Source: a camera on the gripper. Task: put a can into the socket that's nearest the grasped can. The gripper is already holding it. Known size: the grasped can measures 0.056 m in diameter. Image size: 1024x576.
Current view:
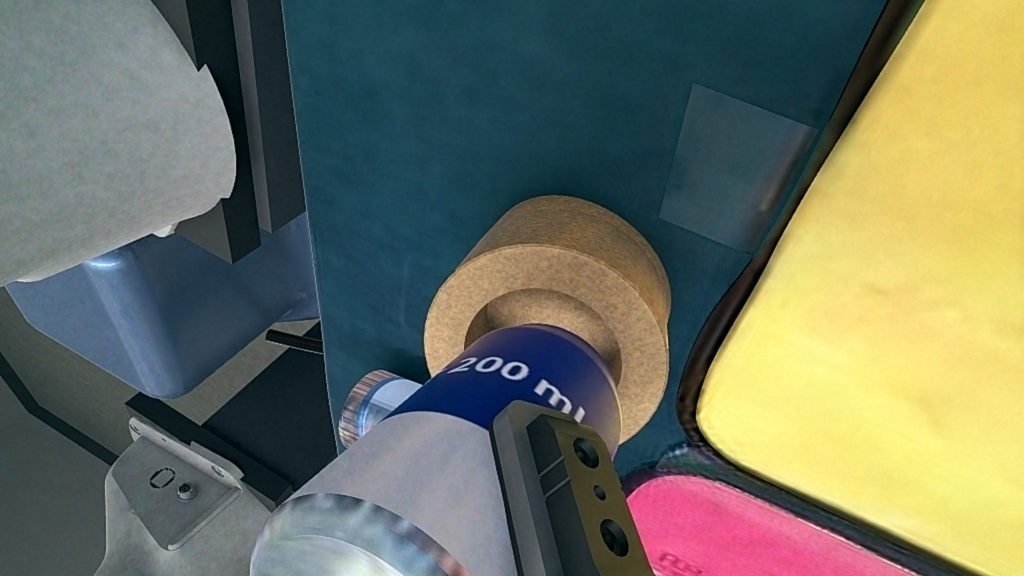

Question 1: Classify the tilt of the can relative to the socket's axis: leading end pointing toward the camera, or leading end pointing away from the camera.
Away

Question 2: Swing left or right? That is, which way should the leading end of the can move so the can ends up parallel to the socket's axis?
Left

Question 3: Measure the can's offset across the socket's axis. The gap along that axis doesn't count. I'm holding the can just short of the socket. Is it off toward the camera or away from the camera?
It's off away from the camera.

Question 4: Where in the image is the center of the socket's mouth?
(540, 361)

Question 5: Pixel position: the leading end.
(545, 392)

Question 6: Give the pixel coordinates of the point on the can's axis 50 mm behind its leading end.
(480, 481)

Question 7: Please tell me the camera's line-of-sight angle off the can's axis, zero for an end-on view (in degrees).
34 deg

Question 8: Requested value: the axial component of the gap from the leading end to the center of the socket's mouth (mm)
14.4 mm

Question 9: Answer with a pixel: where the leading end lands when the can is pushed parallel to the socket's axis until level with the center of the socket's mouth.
(551, 369)

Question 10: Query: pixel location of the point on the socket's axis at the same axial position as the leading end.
(532, 383)
